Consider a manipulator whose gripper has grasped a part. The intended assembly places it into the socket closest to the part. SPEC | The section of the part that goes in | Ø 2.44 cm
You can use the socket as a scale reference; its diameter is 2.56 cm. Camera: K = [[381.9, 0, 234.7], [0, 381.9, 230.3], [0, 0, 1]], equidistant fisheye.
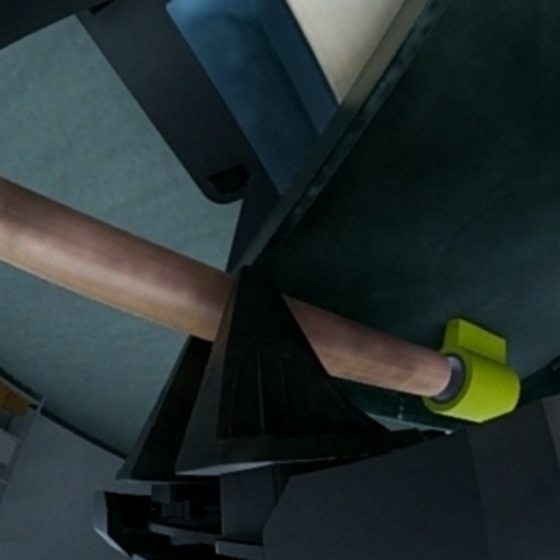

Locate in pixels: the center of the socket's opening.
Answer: (445, 378)
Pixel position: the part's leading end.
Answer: (434, 374)
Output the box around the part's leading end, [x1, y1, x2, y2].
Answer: [417, 353, 452, 396]
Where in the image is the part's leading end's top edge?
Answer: (441, 353)
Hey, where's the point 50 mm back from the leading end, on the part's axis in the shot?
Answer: (372, 357)
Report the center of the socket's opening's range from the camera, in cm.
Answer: 23.6 cm
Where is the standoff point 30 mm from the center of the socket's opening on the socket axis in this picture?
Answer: (410, 366)
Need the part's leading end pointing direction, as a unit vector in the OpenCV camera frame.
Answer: [0.87, 0.38, 0.31]
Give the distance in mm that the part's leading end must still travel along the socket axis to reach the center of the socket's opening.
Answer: 18.7 mm
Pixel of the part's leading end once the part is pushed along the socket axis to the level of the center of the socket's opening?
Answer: (455, 381)
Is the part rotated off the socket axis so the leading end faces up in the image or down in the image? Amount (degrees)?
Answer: Up, 2 deg
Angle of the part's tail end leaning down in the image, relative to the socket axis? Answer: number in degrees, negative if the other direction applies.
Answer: 2
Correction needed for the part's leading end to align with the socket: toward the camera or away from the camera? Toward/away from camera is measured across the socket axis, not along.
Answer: Away
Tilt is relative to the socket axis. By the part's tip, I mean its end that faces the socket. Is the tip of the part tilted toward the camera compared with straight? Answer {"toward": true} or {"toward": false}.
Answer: {"toward": false}
